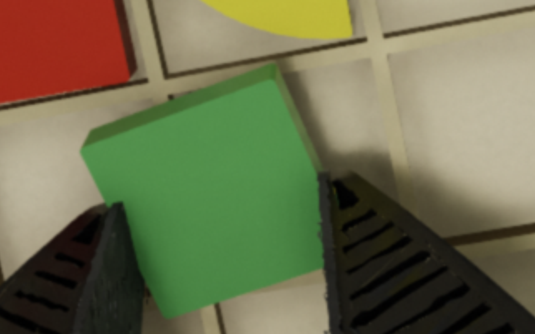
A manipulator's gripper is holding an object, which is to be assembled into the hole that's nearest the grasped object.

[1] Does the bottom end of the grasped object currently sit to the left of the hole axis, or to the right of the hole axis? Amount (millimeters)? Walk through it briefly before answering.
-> Leading end at [221, 183], hole at [288, 174]
Gap along the axis ≈ 6.3 mm
Pushed straight in, it lands at [227, 166]
Its miss has a component of 61.2 px left
Scale that way ≈ 7.36 px/mm
Offset = 61.2 / 7.36 = 8.3 mm
Answer: Left, 8.3 mm
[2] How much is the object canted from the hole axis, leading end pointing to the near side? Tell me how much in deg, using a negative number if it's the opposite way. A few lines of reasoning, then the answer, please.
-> If it were straight, the object would be seen about 23° from end-on
It's seen about 31° from end-on
Its rear end leans 31 - 23 = 8° to the far side, so its leading end points to the near side
Answer: 8
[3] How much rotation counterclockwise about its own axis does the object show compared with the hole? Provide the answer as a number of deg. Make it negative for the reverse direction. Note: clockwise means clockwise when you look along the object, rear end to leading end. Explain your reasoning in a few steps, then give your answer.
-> Across its leading end, its midline runs from [129, 215] to [315, 150]
Matched to the hole, that would run from [123, 200] to [320, 167]
So it's rolled about 10° counterclockwise
Answer: 10
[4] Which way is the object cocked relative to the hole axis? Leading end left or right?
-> Left
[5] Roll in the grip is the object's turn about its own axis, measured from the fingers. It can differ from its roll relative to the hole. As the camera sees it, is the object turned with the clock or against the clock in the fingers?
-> against
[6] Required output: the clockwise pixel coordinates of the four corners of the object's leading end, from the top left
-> [87, 130], [275, 61], [353, 235], [170, 296]
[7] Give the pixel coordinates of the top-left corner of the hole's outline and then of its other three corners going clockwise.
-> [166, 93], [371, 56], [411, 255], [209, 287]
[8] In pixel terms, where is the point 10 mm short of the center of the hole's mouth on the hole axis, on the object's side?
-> [283, 203]
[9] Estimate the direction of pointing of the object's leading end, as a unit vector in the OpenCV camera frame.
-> [0.06, -0.26, 0.96]
